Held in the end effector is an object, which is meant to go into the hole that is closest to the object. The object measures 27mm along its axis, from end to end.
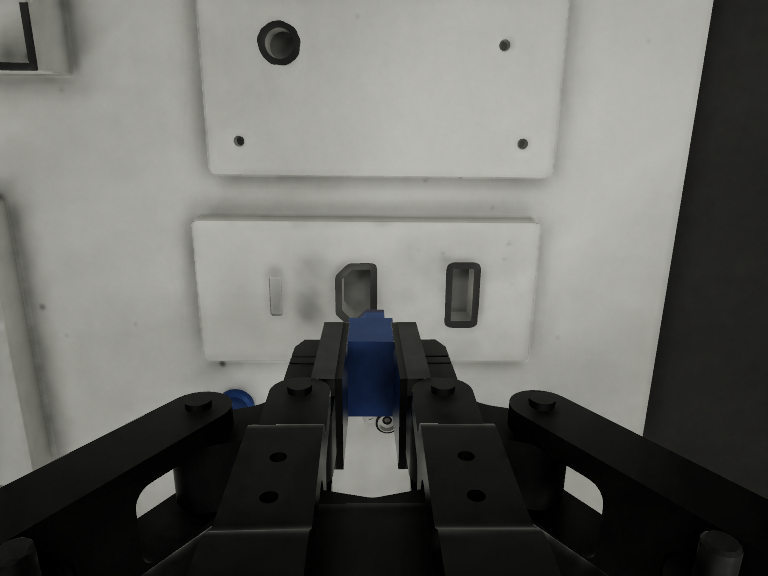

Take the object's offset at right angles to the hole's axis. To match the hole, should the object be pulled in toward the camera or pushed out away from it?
Pulled in
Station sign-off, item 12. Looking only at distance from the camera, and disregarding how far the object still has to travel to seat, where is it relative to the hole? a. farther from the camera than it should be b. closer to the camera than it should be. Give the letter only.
a
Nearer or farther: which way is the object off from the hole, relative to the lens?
Farther
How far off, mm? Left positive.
-5 mm
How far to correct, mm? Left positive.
5 mm
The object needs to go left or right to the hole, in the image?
Left
